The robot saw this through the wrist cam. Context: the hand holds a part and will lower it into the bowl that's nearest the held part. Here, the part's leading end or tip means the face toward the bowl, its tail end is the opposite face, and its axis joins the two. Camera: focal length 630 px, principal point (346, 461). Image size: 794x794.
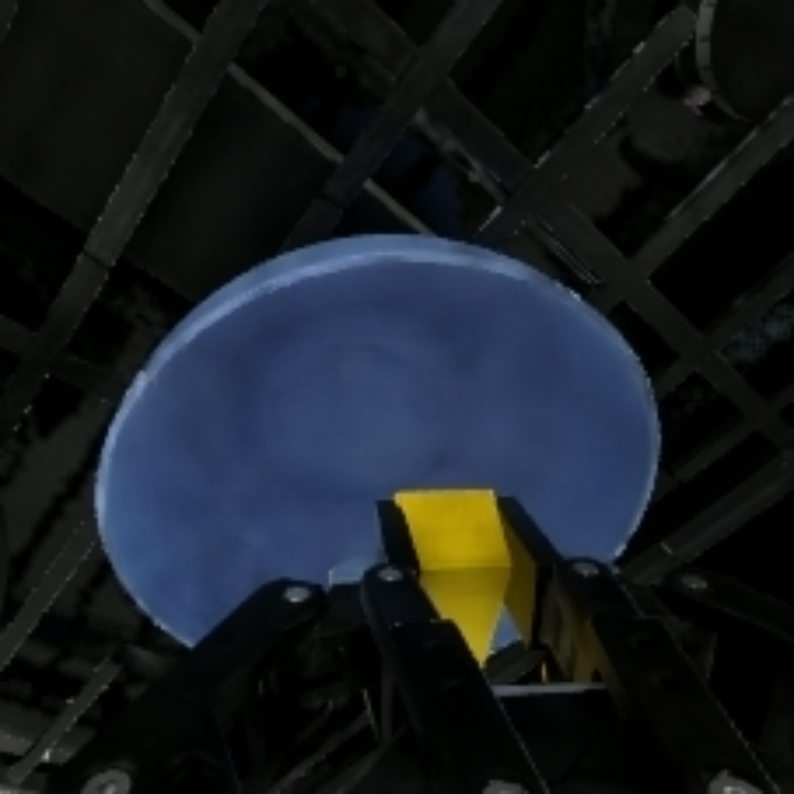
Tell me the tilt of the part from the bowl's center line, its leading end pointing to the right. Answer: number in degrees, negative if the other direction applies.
3
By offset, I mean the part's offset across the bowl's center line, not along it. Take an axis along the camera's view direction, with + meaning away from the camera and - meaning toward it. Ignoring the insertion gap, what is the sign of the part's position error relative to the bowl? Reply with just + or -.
+
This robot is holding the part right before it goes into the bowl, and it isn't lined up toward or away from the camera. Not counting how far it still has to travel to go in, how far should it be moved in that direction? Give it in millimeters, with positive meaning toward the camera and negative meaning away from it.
+15 mm
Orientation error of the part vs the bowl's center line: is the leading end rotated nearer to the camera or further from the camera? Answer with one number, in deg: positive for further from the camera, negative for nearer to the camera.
-6
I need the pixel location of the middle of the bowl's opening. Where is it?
(385, 523)
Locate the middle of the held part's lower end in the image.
(427, 580)
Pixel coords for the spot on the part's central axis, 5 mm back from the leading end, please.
(430, 594)
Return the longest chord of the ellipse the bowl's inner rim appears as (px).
549
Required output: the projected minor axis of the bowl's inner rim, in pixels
412
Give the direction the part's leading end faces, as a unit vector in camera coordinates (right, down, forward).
[-0.06, -0.69, 0.72]
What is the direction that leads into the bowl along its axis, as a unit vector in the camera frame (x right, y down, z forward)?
[-0.09, -0.60, 0.79]
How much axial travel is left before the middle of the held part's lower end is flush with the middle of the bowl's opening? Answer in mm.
13 mm
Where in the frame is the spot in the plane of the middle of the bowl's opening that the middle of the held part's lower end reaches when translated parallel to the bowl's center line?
(420, 550)
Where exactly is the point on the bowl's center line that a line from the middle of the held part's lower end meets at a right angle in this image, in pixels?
(391, 553)
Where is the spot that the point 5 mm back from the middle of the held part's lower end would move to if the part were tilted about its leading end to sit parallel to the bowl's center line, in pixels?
(431, 593)
